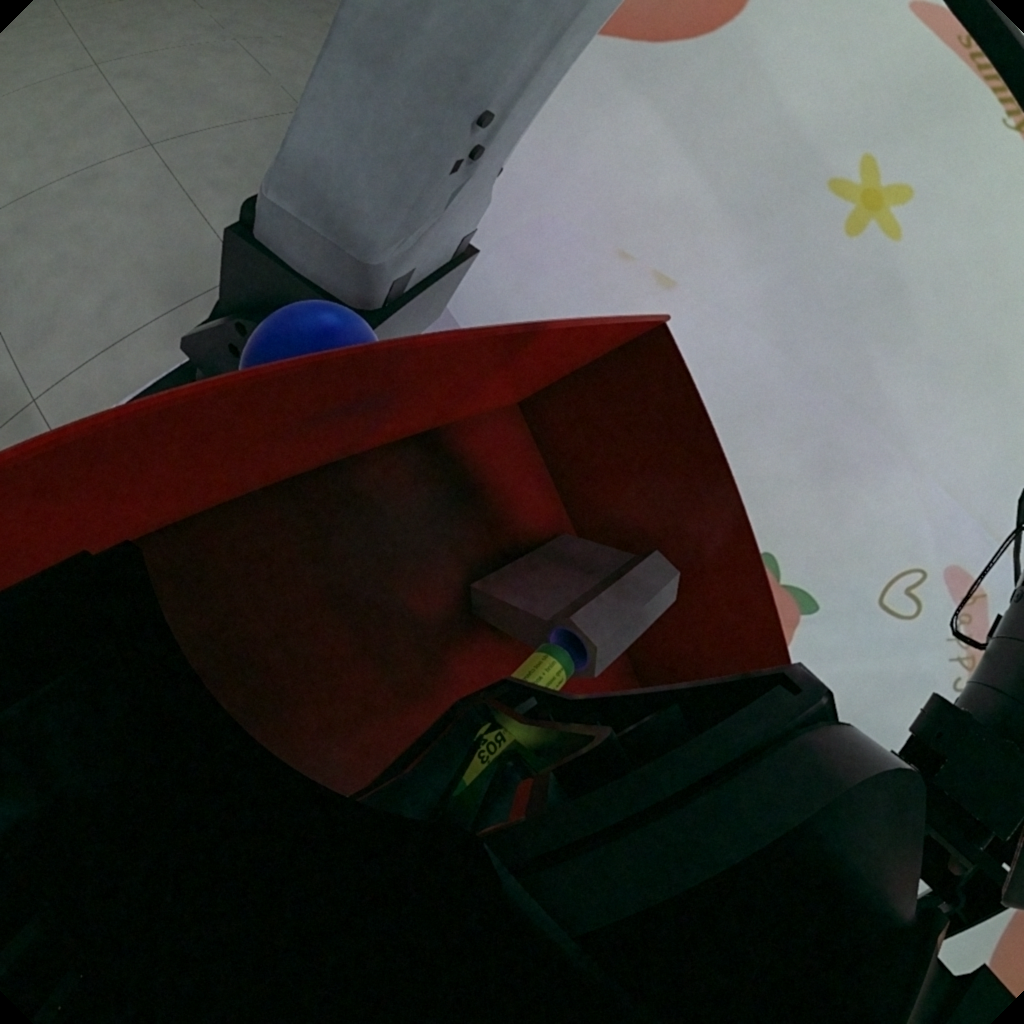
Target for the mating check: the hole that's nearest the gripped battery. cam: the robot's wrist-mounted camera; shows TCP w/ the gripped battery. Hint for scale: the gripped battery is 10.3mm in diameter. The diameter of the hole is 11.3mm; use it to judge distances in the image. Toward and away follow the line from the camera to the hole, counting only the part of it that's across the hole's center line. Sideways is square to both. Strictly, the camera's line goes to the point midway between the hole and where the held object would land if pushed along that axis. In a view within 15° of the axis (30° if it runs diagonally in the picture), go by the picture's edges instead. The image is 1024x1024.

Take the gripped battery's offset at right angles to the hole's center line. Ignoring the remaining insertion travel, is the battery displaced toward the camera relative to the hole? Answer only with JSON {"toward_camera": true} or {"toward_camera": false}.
{"toward_camera": false}

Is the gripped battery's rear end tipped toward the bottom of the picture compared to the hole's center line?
yes

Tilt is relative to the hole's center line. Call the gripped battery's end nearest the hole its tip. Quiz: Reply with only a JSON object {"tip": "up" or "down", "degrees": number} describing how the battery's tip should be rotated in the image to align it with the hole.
{"tip": "down", "degrees": 7.4}

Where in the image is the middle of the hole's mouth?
[568, 649]

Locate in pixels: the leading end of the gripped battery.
[559, 656]

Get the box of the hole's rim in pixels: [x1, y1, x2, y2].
[550, 628, 587, 668]

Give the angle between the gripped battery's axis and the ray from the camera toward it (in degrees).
52.0 degrees

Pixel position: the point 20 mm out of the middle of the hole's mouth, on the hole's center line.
[511, 693]

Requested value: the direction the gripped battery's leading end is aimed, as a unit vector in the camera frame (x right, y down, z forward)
[0.59, -0.39, 0.71]

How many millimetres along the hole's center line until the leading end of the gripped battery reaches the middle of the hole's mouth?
2.2 mm

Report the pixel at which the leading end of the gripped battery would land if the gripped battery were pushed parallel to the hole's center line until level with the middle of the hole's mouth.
[564, 652]

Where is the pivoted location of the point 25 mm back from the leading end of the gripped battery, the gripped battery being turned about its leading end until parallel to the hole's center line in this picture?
[485, 713]
